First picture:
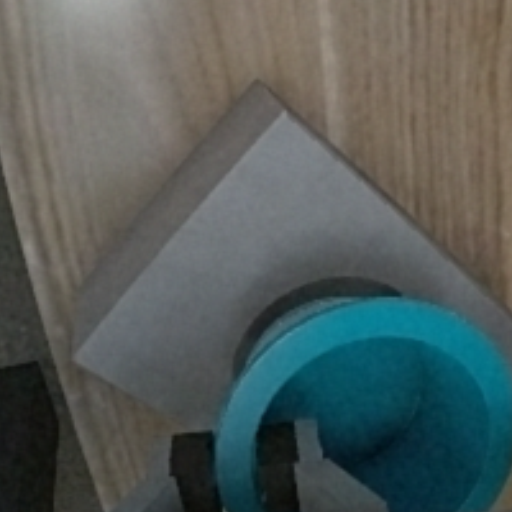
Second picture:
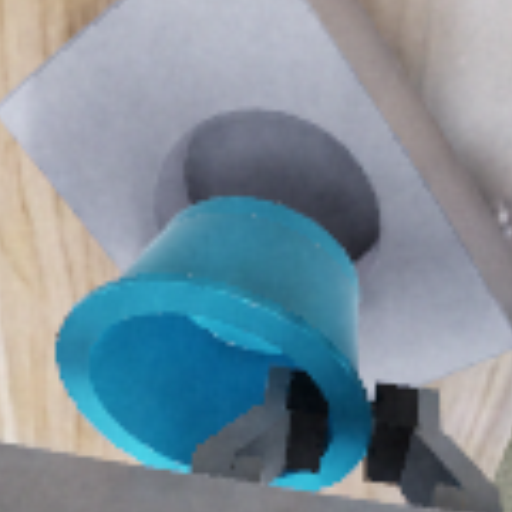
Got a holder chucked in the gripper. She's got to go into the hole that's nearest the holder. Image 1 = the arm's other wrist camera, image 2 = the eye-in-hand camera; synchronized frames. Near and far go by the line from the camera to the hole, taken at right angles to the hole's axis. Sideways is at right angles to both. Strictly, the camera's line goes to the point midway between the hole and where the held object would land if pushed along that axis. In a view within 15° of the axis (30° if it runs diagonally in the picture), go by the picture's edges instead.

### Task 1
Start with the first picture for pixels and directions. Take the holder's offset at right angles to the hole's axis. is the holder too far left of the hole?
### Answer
yes

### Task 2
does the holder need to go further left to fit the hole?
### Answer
no

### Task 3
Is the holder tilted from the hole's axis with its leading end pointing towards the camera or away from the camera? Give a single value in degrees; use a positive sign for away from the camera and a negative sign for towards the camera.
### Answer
13

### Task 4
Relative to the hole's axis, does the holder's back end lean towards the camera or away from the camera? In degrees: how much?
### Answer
towards, 13°

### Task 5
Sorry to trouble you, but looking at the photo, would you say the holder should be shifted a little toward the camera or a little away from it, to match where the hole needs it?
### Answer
away

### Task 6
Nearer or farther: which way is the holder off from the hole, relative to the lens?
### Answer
Nearer
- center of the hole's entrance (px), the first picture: [333, 369]
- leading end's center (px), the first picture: [335, 388]
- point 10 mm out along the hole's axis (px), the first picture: [341, 387]
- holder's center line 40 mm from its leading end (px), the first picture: [373, 450]
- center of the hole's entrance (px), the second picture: [263, 220]
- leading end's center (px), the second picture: [256, 280]
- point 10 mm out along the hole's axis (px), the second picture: [254, 236]
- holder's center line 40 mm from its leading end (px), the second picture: [210, 397]
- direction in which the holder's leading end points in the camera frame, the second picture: [0.25, -0.77, 0.59]
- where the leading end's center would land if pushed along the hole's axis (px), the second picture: [275, 246]
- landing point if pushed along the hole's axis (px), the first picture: [319, 352]

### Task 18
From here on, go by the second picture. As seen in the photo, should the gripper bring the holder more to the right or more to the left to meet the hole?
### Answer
It should bring it more to the left.

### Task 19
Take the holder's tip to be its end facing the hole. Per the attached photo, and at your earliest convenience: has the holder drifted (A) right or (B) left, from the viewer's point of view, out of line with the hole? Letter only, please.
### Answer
A
